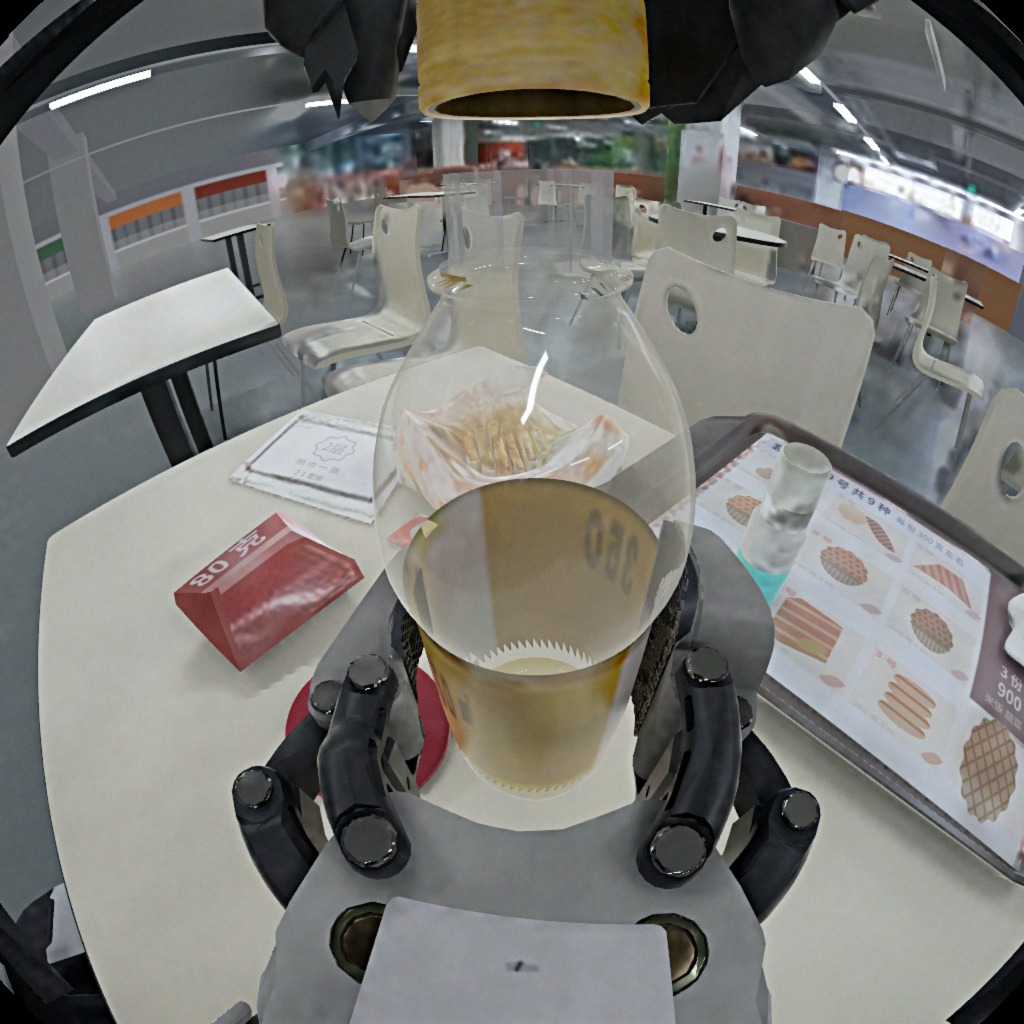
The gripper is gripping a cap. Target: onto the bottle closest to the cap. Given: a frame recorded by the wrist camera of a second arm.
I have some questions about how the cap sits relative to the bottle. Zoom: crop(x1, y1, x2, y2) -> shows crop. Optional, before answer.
crop(410, 0, 830, 420)
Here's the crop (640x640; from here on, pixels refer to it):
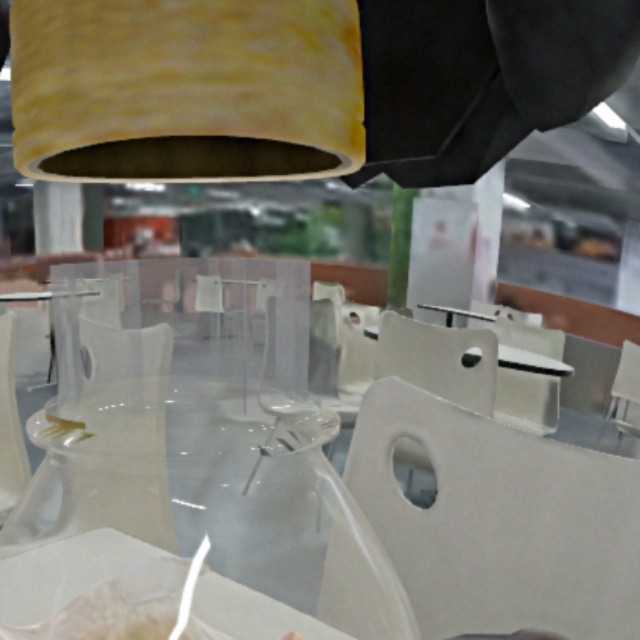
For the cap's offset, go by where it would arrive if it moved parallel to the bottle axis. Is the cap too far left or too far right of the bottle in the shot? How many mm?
Right, 1 mm
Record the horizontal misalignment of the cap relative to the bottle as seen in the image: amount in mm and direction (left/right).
1 mm right
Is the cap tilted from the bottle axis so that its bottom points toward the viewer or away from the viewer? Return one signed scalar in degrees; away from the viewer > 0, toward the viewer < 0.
-2
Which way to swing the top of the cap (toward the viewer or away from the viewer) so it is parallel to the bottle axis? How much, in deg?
Toward, 2°
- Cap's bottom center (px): [189, 163]
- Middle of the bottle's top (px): [178, 256]
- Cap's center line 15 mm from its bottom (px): [184, 13]
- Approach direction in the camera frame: [0.03, 0.75, 0.66]
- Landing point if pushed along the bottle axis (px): [191, 256]
